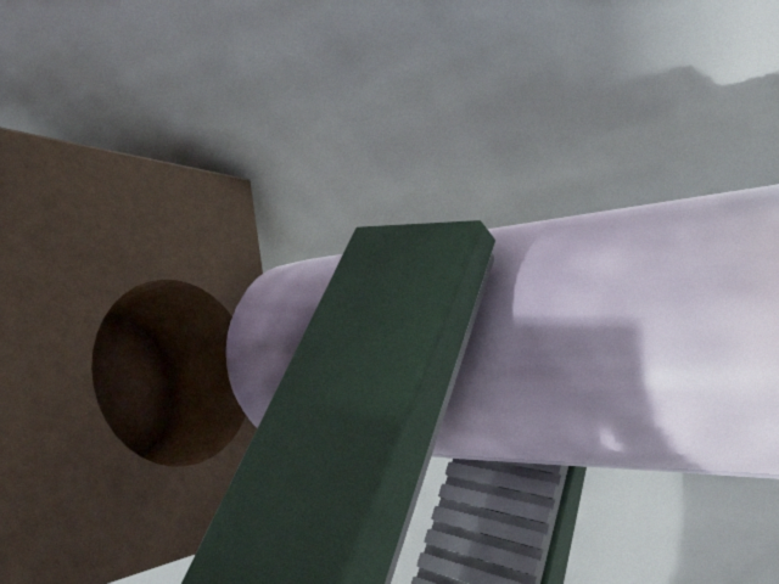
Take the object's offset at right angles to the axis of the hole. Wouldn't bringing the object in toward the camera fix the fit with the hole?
Yes

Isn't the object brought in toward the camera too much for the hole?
No

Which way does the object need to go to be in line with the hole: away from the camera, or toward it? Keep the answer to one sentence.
It needs to go toward the camera.

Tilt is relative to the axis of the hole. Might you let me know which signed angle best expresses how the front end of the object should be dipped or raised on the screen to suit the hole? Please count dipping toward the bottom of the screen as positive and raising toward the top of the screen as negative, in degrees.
+8°

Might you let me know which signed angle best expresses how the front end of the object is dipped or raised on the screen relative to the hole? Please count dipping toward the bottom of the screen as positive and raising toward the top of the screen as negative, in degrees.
-8°

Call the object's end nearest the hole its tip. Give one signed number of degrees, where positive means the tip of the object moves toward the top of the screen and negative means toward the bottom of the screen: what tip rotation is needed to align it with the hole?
-8
